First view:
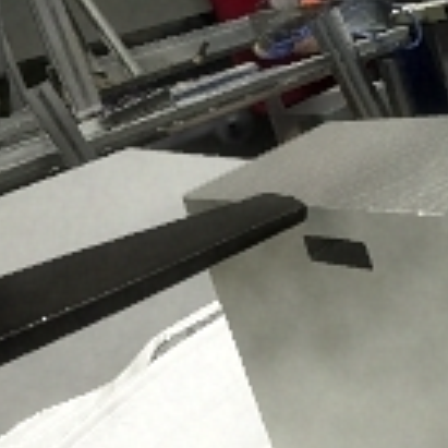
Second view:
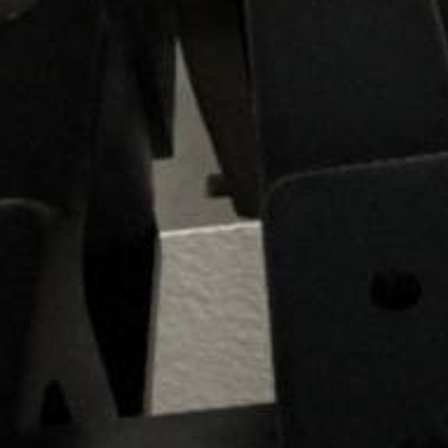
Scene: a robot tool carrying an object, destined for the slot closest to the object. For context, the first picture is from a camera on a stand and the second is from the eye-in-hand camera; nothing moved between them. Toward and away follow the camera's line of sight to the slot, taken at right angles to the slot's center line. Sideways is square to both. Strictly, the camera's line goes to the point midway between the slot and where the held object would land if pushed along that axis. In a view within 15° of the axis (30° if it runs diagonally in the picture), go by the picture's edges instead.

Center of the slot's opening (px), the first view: (336, 251)
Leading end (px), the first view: (293, 202)
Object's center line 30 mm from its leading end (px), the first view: (36, 305)
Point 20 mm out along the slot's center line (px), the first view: (208, 346)
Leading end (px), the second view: (272, 216)
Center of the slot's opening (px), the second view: (254, 182)
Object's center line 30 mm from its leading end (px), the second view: (233, 44)
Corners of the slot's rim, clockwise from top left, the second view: (206, 175), (303, 164), (304, 189), (205, 200)
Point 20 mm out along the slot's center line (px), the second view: (228, 55)
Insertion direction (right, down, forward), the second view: [0.13, 0.81, 0.58]
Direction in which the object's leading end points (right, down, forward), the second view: [0.12, 0.72, 0.69]
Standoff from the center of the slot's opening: 2.4 mm
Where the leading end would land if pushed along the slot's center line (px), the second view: (274, 231)
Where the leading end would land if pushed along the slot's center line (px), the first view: (306, 194)

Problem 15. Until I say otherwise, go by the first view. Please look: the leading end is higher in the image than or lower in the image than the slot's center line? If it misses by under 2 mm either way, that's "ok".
Higher

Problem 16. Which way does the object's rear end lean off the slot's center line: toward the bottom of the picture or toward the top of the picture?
Up

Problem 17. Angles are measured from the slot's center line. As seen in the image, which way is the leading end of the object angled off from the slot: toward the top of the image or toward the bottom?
bottom

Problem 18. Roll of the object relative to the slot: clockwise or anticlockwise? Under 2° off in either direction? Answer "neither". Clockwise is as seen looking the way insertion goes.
Clockwise

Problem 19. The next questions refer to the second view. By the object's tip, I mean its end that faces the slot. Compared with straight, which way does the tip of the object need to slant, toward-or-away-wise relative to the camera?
Toward the camera
